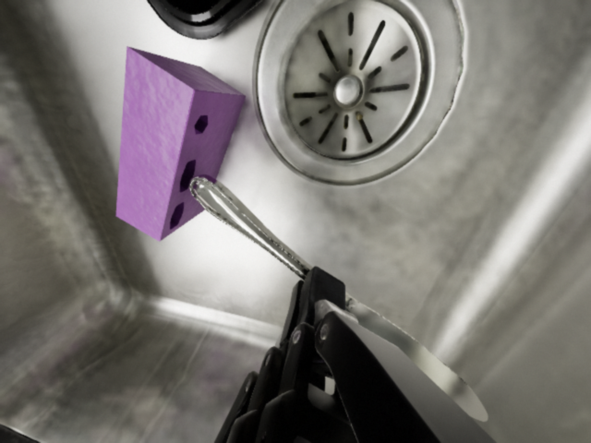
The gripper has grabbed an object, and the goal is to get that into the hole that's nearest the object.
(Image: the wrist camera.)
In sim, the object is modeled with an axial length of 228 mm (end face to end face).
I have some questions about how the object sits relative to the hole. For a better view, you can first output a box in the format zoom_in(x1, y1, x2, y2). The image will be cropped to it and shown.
zoom_in(170, 140, 320, 290)
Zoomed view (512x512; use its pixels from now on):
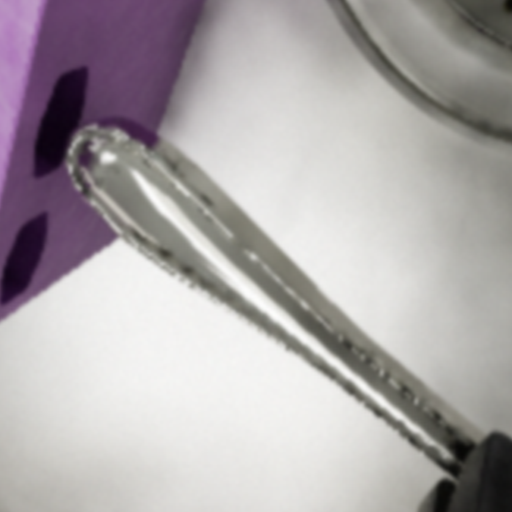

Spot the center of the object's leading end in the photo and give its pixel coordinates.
[78, 136]

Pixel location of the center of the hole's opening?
[60, 124]

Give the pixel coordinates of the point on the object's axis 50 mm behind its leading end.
[292, 310]

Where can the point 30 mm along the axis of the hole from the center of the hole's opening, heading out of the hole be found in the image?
[205, 213]

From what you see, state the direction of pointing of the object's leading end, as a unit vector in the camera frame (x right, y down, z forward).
[-0.78, -0.63, 0.02]

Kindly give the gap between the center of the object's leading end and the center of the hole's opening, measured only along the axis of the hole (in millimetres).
3.4 mm

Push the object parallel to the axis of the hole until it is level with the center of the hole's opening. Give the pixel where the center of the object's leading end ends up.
[61, 126]

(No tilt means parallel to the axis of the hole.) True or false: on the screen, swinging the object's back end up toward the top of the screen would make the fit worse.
False

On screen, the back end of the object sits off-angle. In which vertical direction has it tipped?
Down

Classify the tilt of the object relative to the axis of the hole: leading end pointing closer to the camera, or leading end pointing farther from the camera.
farther

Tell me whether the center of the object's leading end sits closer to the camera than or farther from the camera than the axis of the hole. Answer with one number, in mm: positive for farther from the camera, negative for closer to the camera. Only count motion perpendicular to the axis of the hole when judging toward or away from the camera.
+1.0
